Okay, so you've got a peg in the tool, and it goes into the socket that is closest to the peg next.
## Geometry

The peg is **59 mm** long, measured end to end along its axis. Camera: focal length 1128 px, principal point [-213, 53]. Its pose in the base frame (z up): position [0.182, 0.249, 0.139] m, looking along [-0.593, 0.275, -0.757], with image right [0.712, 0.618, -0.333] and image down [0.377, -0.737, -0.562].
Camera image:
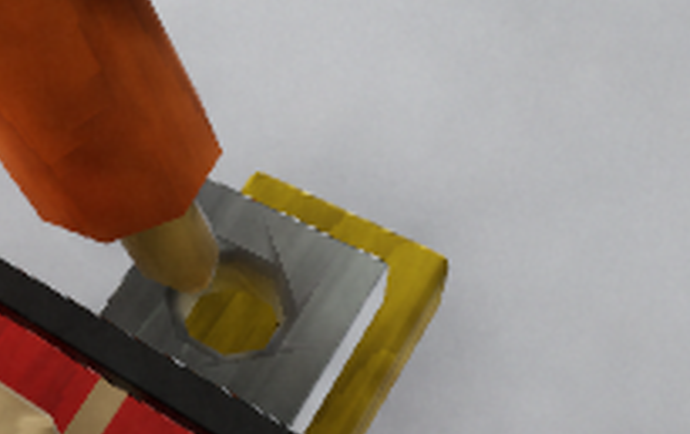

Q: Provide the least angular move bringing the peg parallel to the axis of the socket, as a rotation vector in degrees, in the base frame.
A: [-1, 16, 0]
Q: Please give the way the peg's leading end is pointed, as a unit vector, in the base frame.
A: [0.27, 0.01, -0.96]
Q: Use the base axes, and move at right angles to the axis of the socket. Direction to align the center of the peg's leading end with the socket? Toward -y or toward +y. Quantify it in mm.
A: 0.0 mm
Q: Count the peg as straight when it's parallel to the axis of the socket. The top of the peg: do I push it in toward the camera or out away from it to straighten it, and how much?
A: In toward the camera, 9 degrees
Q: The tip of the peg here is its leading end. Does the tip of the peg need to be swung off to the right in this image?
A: No.
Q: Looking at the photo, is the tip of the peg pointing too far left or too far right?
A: It's pointing too far right.
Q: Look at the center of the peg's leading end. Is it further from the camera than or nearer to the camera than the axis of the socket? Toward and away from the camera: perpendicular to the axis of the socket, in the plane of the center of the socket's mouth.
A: Further
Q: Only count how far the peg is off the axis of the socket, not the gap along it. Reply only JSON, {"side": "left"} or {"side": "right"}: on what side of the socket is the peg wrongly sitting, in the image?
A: {"side": "left"}
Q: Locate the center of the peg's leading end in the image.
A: [192, 277]
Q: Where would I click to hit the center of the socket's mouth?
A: [230, 302]
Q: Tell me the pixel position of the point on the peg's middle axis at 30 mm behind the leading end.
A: [42, 30]
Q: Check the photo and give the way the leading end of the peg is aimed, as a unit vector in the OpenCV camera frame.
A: [0.52, 0.63, 0.57]
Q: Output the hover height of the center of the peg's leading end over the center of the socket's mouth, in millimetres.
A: 1.2 mm
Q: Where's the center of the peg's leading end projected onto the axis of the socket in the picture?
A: [229, 296]
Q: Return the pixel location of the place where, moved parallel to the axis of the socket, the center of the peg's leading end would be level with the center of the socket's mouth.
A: [193, 283]
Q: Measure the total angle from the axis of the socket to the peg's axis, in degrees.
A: 16 degrees
